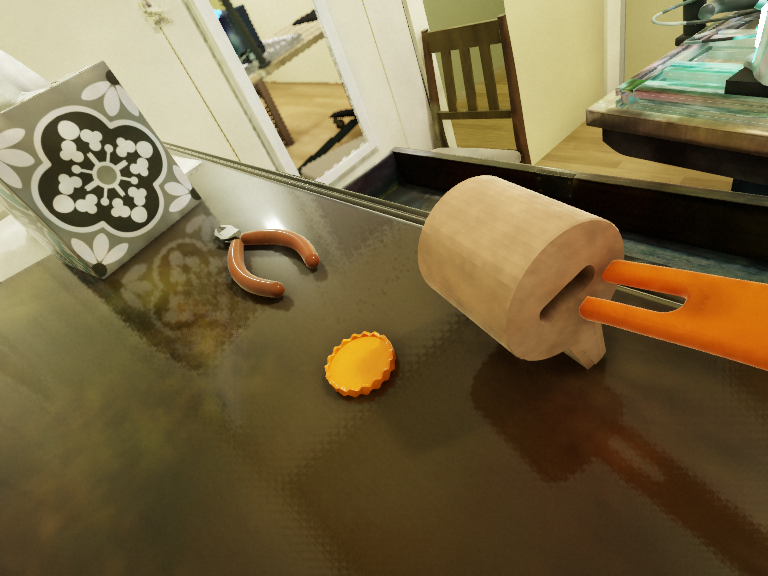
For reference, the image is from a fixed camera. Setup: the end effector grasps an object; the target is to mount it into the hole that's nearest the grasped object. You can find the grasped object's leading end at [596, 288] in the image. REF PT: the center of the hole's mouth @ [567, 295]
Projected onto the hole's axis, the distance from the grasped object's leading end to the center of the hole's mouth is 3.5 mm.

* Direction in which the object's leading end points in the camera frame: [-0.48, -0.19, 0.86]
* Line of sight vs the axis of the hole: 59°
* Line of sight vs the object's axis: 56°
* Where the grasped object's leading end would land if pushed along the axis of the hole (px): [586, 282]
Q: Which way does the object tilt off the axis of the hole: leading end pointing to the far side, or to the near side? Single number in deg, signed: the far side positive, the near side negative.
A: 7
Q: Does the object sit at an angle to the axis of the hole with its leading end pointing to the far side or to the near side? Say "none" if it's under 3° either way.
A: Far side
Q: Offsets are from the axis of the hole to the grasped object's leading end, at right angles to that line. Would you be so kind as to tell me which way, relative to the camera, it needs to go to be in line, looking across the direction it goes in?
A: Toward the camera
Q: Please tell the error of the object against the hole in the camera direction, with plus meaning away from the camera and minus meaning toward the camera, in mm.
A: +5 mm
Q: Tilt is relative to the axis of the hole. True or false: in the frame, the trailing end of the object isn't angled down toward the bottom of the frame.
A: True
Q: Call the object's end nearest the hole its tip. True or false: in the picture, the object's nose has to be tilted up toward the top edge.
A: True
